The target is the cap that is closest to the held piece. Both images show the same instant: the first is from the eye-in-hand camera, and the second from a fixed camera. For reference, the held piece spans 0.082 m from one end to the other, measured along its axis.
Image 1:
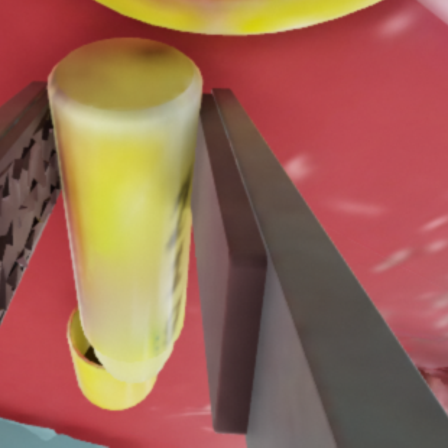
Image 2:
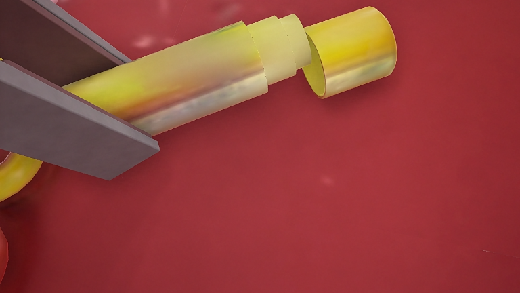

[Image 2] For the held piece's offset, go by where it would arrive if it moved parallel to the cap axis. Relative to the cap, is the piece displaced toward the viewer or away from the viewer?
Toward the viewer

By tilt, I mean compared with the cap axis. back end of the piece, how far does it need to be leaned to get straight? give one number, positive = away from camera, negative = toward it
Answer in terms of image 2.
-3°
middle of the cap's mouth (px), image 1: [112, 326]
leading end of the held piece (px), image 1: [133, 349]
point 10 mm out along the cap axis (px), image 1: [110, 307]
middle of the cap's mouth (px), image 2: [311, 64]
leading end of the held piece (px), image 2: [301, 39]
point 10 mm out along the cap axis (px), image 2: [283, 73]
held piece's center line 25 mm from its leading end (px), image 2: [229, 66]
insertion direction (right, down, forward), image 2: [0.93, -0.34, 0.14]
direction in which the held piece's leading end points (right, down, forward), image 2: [0.93, -0.36, 0.08]
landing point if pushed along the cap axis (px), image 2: [304, 38]
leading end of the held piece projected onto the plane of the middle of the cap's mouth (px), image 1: [134, 352]
